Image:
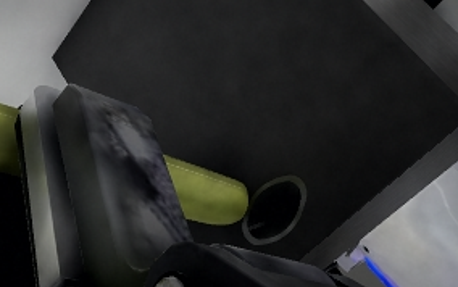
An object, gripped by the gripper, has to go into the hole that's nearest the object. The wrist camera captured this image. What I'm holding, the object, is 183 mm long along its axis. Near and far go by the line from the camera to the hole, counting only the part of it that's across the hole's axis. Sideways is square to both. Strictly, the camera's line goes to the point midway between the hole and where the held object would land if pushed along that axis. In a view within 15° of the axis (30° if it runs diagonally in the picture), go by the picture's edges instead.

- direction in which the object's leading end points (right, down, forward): [0.76, 0.34, 0.55]
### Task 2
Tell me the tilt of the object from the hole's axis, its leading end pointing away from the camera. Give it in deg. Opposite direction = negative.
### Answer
-5
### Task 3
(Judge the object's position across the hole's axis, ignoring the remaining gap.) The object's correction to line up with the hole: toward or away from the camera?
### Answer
Toward
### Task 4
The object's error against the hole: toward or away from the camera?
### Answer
Away
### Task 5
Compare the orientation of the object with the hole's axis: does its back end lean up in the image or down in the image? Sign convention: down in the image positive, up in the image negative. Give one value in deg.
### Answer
-22
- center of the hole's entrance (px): [273, 210]
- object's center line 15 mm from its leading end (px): [186, 192]
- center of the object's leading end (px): [236, 206]
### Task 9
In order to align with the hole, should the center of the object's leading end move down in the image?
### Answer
yes
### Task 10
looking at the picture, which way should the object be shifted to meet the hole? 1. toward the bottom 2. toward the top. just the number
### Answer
1
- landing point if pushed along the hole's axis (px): [241, 204]
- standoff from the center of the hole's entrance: 2.0 mm
